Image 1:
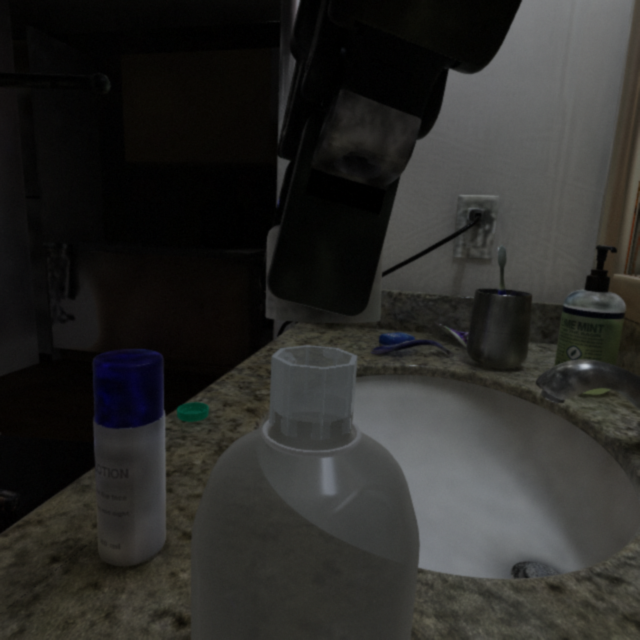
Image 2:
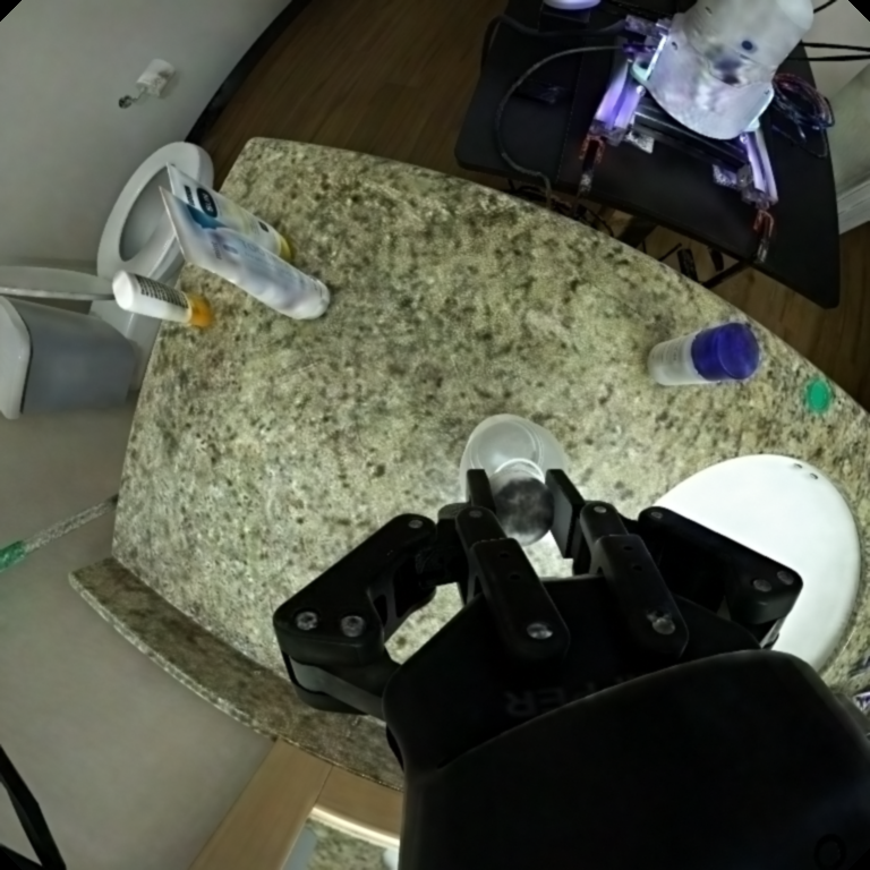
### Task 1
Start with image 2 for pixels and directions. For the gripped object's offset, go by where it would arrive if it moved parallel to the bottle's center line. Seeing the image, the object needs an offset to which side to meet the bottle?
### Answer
The right

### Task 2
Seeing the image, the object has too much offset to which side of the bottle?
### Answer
The left

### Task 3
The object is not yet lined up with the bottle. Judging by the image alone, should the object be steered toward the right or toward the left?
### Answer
Toward the right

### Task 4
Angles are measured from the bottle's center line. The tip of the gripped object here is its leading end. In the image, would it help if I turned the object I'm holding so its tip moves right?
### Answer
Yes

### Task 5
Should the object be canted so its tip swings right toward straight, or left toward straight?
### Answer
Right

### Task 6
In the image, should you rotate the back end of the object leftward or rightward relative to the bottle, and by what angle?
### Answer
Leftward, 7°
